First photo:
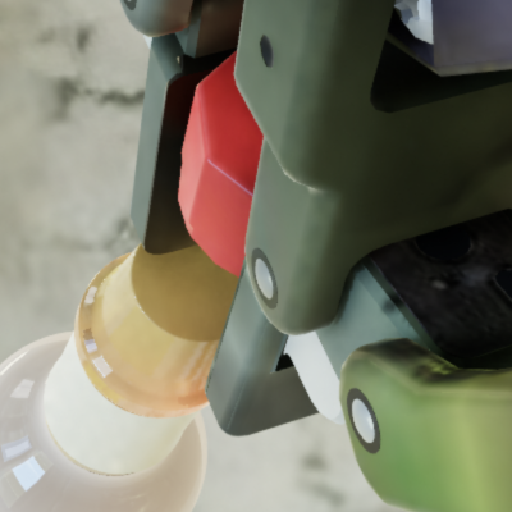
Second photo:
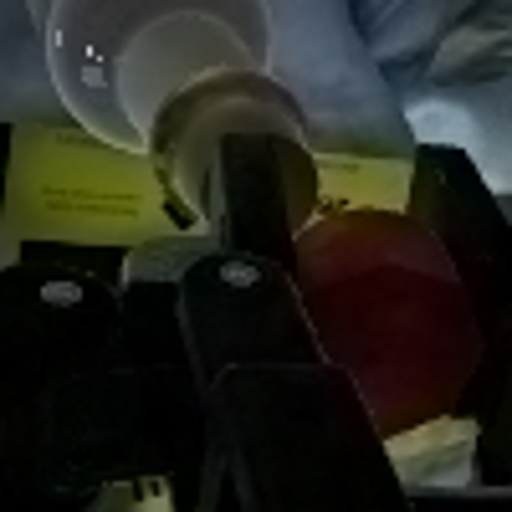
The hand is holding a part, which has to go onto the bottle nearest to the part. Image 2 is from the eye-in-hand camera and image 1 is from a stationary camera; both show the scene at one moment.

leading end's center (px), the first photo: (280, 200)
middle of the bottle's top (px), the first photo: (194, 280)
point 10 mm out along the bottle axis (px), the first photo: (213, 250)
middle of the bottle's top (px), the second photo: (261, 192)
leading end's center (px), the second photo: (361, 294)
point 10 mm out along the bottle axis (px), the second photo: (278, 219)
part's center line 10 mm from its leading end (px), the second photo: (376, 336)
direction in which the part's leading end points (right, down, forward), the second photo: [0.01, -0.38, 0.92]
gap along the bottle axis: 34 mm
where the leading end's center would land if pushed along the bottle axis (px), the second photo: (290, 194)
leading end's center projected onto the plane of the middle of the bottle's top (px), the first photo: (204, 310)
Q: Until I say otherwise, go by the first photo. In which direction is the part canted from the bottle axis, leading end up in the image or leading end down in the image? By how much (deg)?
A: down, 6°
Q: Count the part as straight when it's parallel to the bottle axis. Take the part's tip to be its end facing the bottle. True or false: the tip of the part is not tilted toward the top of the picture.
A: True
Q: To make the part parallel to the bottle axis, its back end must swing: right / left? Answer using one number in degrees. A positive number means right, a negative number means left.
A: +6
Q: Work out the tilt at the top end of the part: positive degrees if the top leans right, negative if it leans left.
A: -6°
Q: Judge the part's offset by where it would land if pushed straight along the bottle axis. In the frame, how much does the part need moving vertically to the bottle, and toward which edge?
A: 4 mm, toward the top edge
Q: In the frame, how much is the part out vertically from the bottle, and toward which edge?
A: 4 mm, toward the bottom edge
